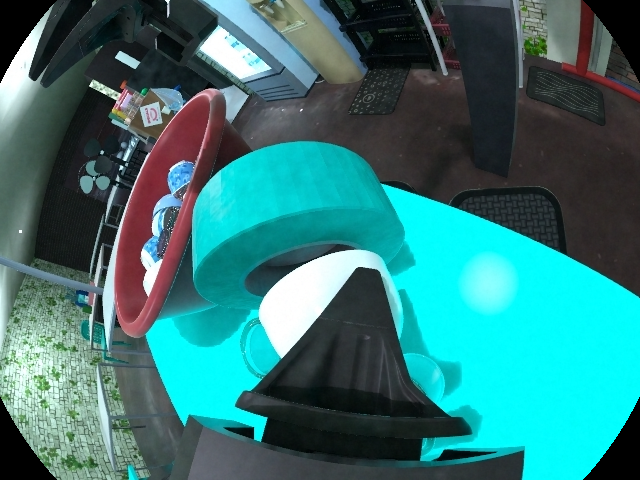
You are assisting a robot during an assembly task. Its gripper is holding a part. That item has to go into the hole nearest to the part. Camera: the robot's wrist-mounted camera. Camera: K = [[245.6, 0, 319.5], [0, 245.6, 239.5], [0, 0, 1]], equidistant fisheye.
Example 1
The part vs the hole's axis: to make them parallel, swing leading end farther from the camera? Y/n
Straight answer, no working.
no

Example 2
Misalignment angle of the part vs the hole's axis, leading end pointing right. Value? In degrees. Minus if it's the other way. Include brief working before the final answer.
Leading end at [325, 297]
10 mm back along its center line: [332, 311]
If it were straight, that would be at [330, 313]
The difference has a component of 2.3 px right
At about 1.7 px/mm, that's 2.3 / 1.7 = 1.4 mm
Its rear end leans asin(1.4 / 10) = 8° that way, so its leading end points left
So: -8

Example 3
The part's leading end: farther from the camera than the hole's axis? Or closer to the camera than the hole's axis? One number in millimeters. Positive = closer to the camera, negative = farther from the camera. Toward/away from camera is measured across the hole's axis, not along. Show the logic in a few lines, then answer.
Leading end at [325, 297], hole at [304, 275]
Gap along the axis ≈ 23.7 mm
Pushed straight in, it lands at [315, 263]
Its miss has a component of 8.8 px closer to the camera
Scale that way ≈ 0.56 px/mm
Offset = 8.8 / 0.56 = 15.7 mm
So: 15.7

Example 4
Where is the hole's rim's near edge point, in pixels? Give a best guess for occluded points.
[295, 249]

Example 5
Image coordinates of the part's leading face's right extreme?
[384, 271]

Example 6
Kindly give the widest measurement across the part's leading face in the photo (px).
136

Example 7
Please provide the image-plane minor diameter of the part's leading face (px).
65

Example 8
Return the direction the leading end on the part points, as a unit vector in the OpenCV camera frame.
[-0.38, -0.67, 0.64]
